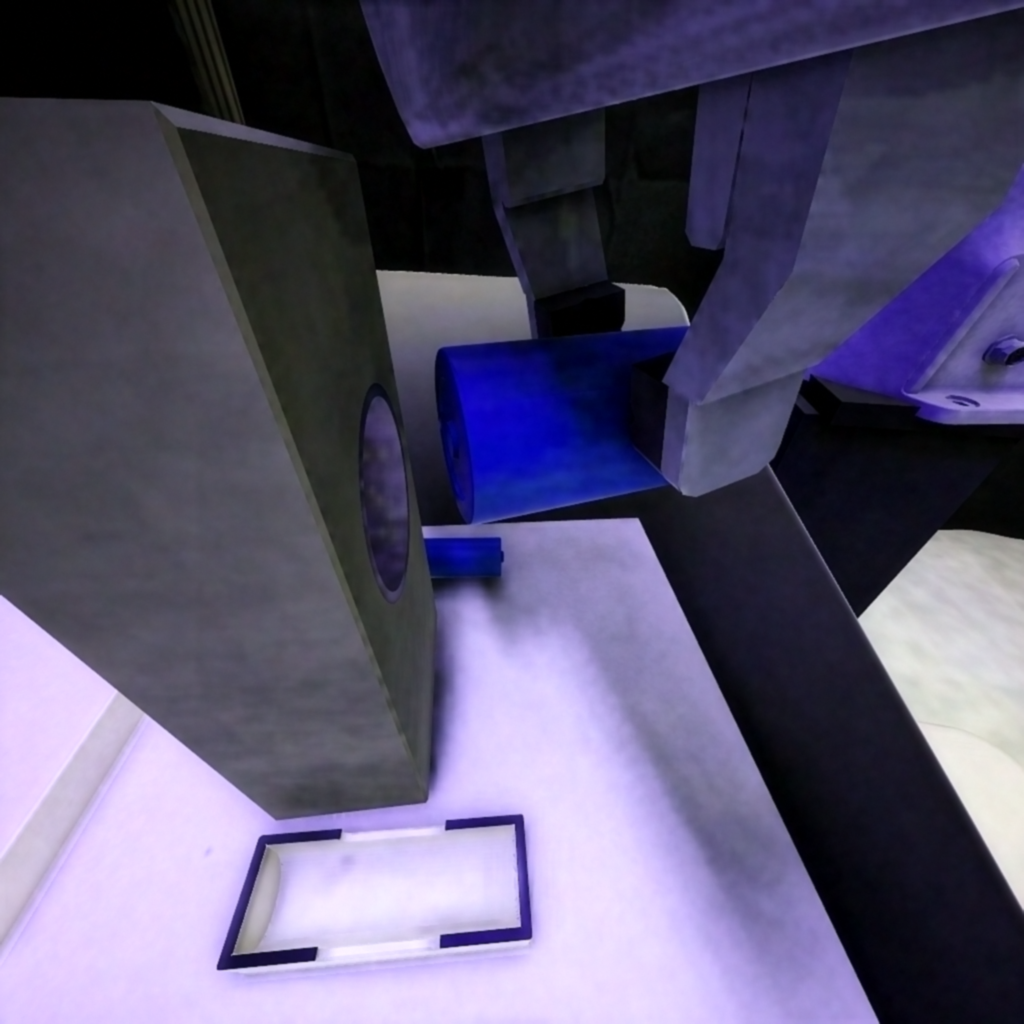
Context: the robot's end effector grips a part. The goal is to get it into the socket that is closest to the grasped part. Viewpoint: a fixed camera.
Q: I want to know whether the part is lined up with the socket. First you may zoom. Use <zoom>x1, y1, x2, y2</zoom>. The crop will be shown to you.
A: <zoom>300, 180, 820, 700</zoom>
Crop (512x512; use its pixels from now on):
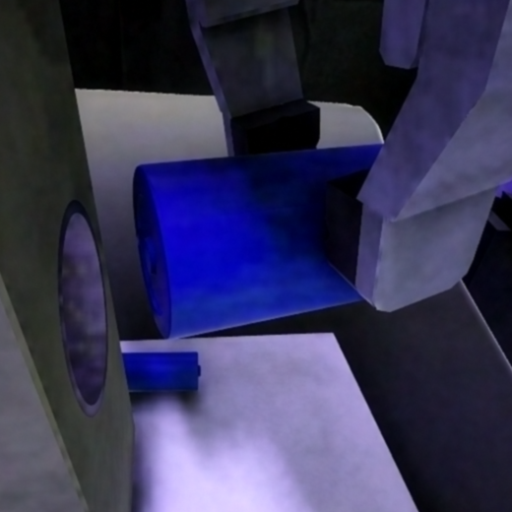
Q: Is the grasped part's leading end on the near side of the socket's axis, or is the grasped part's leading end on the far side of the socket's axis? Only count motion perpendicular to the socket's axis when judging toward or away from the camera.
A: far side
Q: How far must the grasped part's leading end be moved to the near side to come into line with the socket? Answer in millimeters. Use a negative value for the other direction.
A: 1.9
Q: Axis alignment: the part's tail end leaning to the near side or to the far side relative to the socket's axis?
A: far side
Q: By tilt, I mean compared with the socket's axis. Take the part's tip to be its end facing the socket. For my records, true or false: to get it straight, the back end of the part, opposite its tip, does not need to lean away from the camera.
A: True
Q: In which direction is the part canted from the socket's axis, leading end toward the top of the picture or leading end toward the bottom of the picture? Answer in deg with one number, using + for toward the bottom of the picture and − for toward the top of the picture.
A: 6
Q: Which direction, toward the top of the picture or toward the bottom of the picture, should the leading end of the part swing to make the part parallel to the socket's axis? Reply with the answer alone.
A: up
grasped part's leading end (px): [147, 257]
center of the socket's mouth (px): [89, 310]
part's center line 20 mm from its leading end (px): [242, 243]
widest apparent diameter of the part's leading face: 179 px
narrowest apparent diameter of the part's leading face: 25 px
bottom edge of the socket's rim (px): [96, 402]
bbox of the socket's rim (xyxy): [62, 212, 106, 404]
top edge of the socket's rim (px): [80, 214]
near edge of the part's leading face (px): [161, 248]
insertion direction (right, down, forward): [-0.99, 0.06, -0.08]
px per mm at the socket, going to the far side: 1.1
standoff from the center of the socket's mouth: 11.6 mm
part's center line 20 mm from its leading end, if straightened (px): [248, 253]
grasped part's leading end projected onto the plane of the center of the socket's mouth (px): [86, 260]
